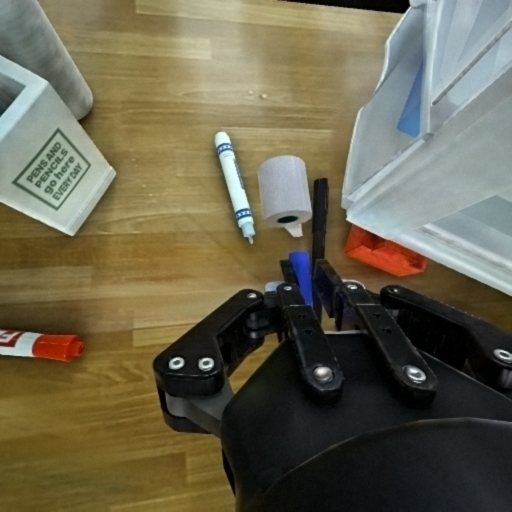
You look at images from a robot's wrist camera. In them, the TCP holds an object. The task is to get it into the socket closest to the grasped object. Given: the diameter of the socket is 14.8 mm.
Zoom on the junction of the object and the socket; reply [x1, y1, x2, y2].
[230, 180, 350, 300]
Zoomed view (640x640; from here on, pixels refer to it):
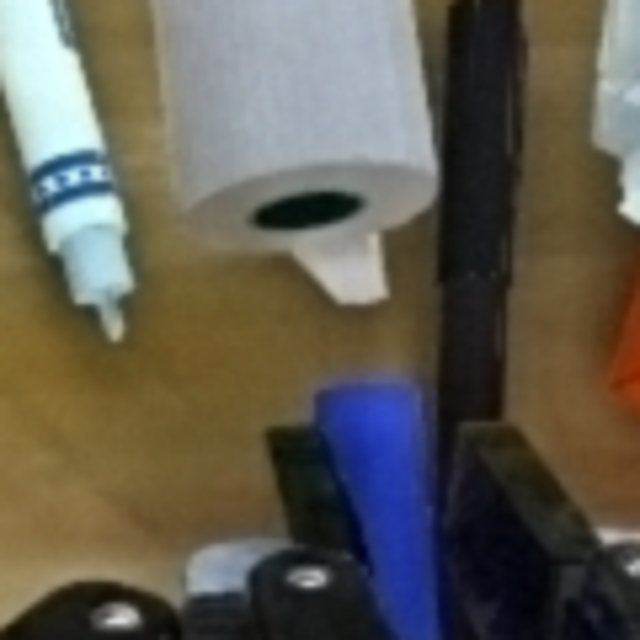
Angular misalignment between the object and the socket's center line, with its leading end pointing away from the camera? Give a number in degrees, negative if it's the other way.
1
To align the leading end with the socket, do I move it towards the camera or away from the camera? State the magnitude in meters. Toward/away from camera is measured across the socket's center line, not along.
Can't tell exactly from this view: somewhere between 0.002 m towards and 0.008 m away. A closer look or another angle would help.
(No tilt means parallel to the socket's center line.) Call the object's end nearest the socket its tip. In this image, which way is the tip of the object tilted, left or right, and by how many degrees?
Right, 3 degrees
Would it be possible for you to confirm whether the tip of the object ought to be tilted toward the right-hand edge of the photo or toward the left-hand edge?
It ought to be tilted toward the left-hand edge.
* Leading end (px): x=364, y=392
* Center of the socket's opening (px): x=307, y=211
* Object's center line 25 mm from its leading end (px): x=379, y=586
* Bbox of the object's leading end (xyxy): [311, 380, 418, 402]
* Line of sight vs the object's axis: 79°
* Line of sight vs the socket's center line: 72°
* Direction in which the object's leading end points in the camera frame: [-0.04, -0.98, 0.20]
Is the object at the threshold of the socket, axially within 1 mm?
No
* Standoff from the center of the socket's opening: 0.027 m
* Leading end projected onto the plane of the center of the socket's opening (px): x=337, y=191
